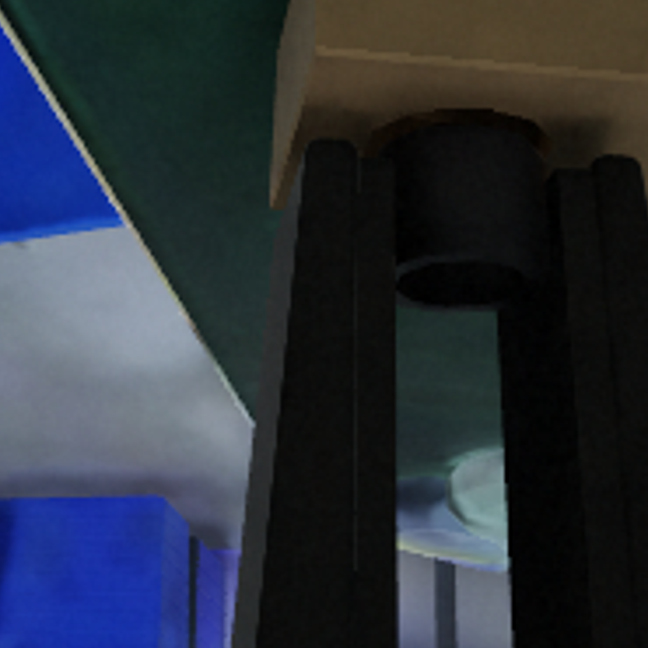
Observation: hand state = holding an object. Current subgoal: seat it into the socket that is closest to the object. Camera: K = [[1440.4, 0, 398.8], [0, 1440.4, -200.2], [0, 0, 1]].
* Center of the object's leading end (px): (456, 159)

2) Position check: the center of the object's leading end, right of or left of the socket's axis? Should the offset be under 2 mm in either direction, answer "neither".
neither

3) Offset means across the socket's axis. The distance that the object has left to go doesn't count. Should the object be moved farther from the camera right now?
Yes

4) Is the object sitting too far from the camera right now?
No
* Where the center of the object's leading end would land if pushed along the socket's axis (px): (455, 130)
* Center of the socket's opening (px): (458, 149)
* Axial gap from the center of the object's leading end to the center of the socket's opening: 3 mm
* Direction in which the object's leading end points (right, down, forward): [-0.02, -0.79, 0.61]
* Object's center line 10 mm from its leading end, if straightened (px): (459, 275)

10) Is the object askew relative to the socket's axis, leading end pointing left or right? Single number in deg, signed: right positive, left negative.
-1
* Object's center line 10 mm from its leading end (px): (461, 275)
